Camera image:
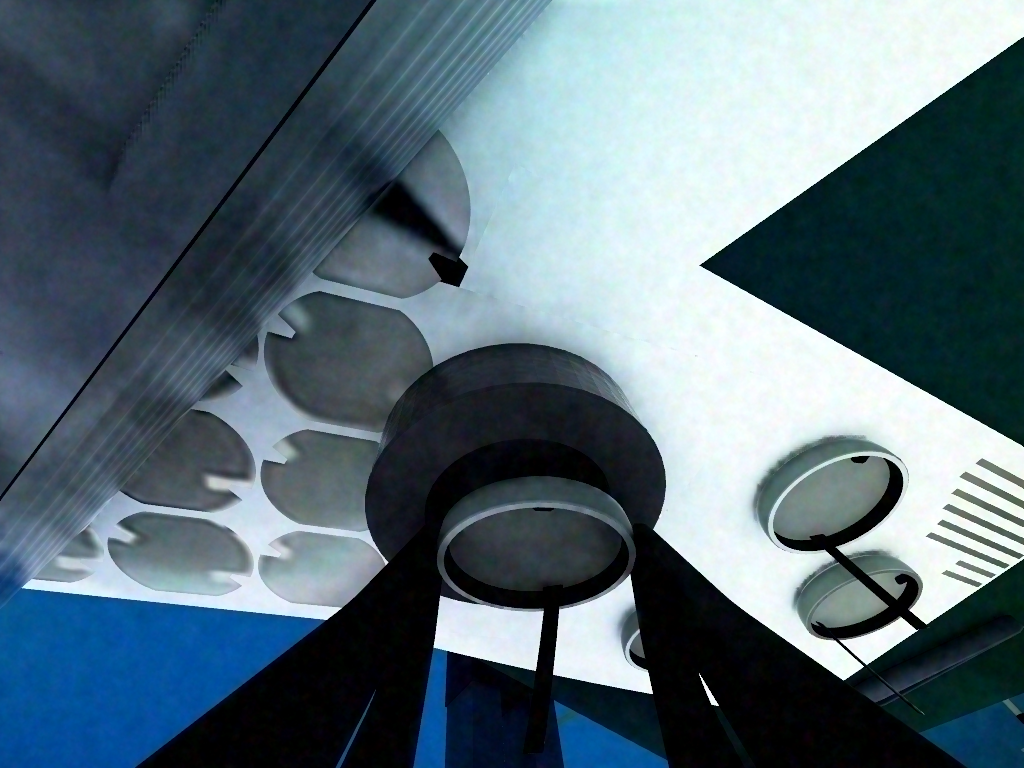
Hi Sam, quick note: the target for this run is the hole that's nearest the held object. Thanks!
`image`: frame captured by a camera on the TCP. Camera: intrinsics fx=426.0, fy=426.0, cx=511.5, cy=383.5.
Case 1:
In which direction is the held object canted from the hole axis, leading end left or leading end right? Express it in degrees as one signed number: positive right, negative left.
5

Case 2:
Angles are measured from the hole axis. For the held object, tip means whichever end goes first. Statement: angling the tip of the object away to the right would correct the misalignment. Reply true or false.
false

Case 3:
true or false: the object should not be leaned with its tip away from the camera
false

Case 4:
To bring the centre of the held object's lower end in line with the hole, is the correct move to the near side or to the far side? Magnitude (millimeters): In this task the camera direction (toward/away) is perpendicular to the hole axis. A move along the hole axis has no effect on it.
0.4 mm to the near side

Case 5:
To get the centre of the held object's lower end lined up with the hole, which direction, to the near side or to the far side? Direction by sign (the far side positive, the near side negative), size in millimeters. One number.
-0.4

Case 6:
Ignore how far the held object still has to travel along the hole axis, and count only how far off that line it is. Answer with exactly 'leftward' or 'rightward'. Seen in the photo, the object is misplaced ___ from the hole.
rightward

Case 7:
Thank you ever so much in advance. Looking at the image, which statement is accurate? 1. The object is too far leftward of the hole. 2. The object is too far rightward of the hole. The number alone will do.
2

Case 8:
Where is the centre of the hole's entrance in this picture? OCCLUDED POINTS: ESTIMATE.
[519, 514]

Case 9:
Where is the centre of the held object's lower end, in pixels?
[534, 531]

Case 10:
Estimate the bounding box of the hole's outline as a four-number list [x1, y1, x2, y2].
[424, 438, 611, 575]

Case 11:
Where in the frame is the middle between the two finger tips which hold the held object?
[535, 542]

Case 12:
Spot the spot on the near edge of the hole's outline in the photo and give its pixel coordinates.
[507, 440]

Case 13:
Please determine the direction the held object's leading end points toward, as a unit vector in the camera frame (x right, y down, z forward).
[-0.01, -0.60, 0.80]

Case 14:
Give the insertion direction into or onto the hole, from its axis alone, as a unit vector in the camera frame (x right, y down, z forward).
[-0.09, -0.49, 0.87]

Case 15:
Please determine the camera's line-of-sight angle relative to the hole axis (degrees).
47

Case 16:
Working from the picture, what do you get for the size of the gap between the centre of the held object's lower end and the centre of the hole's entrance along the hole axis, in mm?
6.1

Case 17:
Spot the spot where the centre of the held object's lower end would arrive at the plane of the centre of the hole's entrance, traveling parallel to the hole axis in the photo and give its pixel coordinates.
[531, 513]

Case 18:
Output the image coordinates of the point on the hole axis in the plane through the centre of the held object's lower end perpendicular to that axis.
[522, 532]

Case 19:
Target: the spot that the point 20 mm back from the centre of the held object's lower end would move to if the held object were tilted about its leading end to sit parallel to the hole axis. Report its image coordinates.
[546, 604]
